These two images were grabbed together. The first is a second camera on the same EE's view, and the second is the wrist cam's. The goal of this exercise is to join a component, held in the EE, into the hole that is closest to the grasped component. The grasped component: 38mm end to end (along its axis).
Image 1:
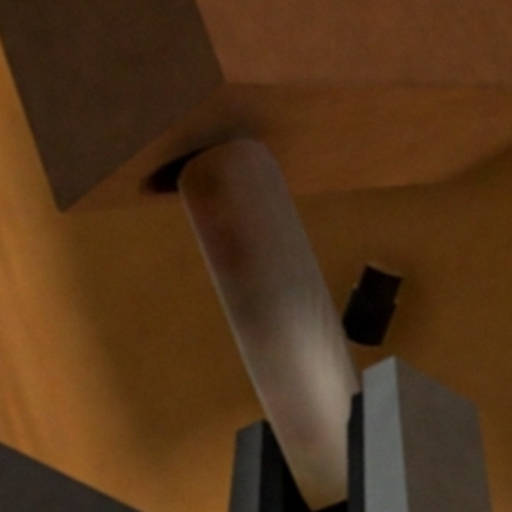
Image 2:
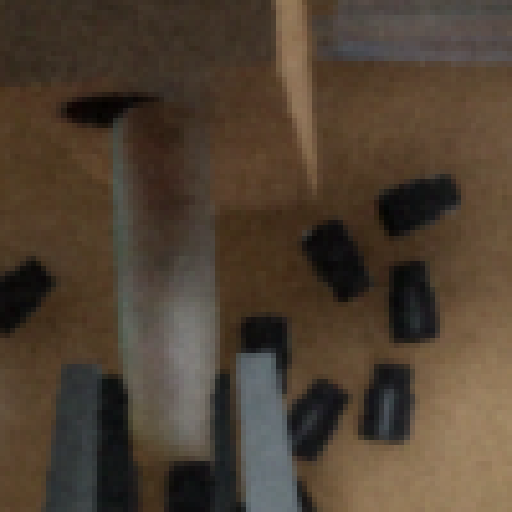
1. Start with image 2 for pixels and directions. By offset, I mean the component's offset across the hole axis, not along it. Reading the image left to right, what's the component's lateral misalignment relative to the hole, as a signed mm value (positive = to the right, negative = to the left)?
+5 mm
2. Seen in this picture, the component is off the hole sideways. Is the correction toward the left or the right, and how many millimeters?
Toward the left, 5 mm
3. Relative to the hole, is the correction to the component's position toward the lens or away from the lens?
Away from the lens
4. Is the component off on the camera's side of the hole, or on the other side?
the camera's side
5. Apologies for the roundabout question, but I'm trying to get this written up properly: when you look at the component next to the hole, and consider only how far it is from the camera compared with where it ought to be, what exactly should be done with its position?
Move it farther from the camera
